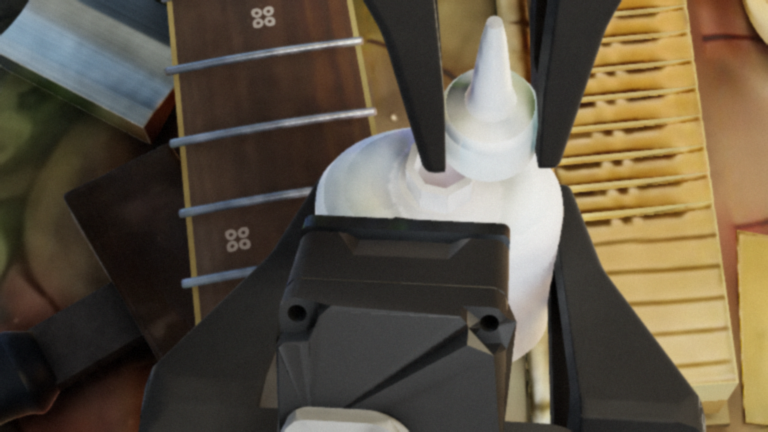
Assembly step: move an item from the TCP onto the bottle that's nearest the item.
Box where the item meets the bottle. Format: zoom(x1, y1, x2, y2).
zoom(350, 20, 610, 280)
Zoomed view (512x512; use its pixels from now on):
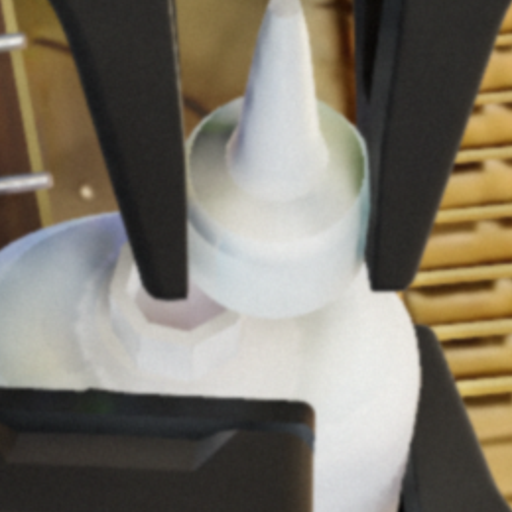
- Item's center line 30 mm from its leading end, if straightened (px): (281, 66)
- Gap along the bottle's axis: 4 mm
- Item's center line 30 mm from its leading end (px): (282, 43)
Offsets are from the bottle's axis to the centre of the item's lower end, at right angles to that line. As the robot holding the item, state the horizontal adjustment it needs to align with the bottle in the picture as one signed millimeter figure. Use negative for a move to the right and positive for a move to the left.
+8 mm
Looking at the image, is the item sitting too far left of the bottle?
No
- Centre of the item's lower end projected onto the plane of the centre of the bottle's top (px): (271, 252)
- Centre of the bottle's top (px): (180, 282)
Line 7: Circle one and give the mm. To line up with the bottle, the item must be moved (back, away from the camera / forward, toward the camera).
Forward, toward the camera, 3 mm
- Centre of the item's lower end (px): (272, 233)
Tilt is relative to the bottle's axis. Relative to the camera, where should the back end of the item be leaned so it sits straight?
Toward the camera
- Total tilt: 4 degrees
